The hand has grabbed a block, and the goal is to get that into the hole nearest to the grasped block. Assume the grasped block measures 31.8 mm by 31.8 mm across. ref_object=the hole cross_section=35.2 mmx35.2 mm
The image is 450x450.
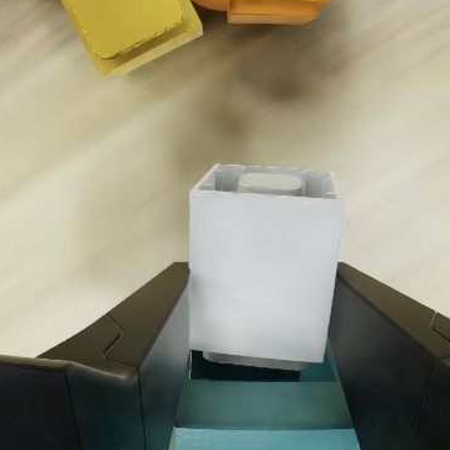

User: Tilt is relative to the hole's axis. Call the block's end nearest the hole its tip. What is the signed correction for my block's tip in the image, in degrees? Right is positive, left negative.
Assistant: -2°

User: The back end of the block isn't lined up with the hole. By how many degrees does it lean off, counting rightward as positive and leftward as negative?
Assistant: -2°

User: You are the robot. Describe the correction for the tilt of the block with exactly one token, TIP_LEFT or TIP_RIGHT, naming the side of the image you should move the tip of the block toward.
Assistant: TIP_LEFT

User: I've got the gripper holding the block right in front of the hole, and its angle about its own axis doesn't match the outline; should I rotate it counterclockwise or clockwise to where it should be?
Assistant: Rotate it 11° counterclockwise.

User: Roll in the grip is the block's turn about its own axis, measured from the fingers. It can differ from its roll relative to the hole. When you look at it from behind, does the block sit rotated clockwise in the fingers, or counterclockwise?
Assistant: clockwise

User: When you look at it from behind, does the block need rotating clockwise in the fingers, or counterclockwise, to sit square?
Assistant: counterclockwise
